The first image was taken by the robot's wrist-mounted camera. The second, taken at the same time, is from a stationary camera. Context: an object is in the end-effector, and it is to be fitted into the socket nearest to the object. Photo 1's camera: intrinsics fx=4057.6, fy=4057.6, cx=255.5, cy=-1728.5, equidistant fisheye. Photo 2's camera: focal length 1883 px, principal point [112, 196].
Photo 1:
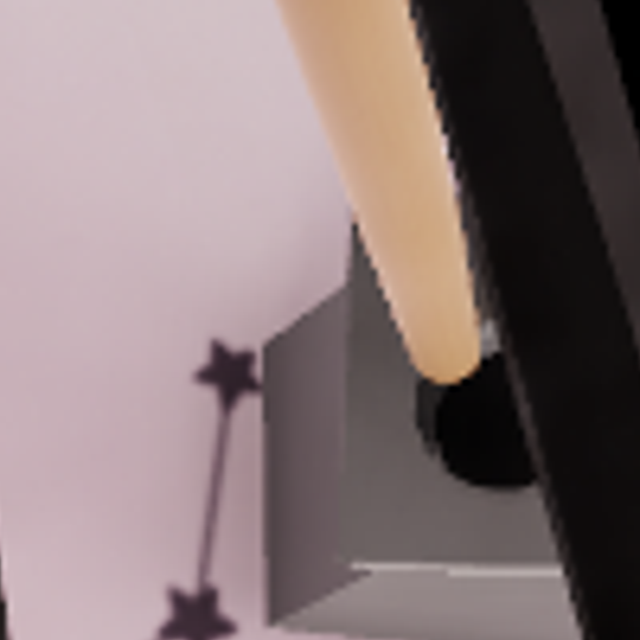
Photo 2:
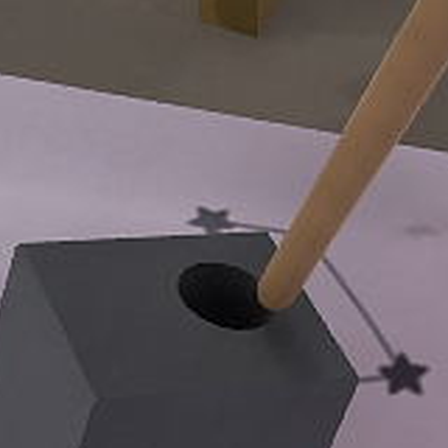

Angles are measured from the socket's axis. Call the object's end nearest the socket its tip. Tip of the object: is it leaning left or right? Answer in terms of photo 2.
Left.

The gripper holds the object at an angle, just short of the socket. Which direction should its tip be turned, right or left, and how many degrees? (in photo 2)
Right, 7 degrees

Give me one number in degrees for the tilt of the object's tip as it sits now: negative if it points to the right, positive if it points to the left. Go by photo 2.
+7°

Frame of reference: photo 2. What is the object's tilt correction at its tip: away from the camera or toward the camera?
The tip needs 7° toward the camera.

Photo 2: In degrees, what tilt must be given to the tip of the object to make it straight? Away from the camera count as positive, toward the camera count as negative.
-7°

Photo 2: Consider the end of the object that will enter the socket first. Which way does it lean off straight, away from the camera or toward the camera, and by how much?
Away from the camera, 7°

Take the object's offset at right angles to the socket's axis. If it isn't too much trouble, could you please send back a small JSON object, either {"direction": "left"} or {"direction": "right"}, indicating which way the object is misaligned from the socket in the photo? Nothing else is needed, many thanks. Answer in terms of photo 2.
{"direction": "right"}
